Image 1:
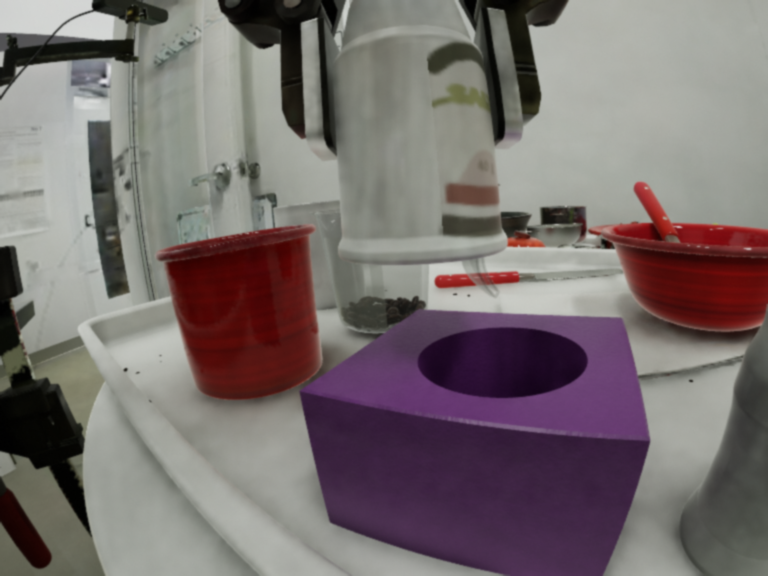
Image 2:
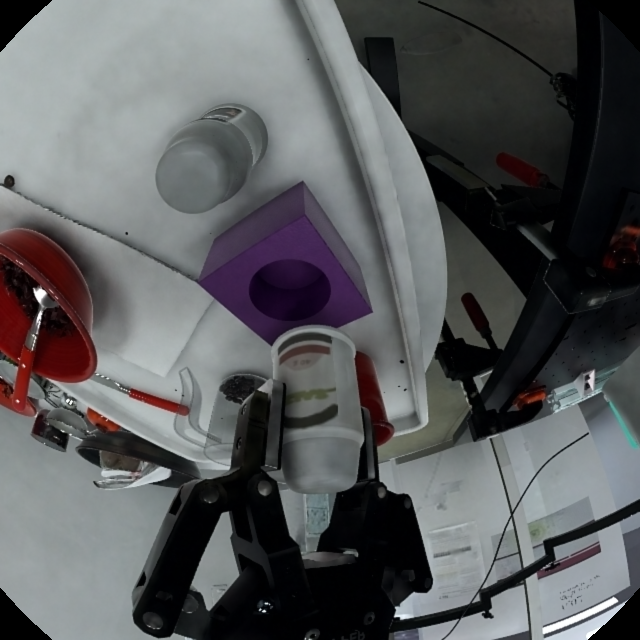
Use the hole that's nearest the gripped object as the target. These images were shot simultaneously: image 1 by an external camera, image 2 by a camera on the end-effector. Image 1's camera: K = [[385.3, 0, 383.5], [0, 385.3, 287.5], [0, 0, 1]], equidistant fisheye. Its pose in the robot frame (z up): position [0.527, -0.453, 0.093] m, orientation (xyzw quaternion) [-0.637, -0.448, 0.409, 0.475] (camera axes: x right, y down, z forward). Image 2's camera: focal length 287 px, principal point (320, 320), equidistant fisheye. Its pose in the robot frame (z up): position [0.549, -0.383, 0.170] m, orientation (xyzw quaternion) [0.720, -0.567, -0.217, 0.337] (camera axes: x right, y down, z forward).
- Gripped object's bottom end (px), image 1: (423, 251)
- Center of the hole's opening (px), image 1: (502, 355)
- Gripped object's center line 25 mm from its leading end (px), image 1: (416, 155)
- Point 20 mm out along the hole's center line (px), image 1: (501, 281)
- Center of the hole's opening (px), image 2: (289, 293)
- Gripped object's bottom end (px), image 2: (313, 352)
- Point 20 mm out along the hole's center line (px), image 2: (289, 319)
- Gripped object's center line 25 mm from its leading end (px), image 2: (315, 393)
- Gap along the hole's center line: 0.0279 m
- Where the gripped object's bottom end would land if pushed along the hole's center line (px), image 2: (310, 313)
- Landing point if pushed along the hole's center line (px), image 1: (430, 350)

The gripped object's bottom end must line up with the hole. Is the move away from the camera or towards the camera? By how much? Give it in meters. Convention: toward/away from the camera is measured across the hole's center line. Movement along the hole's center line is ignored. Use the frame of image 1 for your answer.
0.0055 m towards

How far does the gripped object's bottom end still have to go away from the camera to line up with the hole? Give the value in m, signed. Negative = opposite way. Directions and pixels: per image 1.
-0.0055

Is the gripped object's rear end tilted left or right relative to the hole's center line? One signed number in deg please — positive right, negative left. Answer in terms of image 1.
1

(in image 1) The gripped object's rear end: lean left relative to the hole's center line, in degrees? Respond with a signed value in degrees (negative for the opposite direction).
-1

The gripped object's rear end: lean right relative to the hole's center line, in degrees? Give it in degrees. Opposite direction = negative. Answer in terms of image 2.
-1
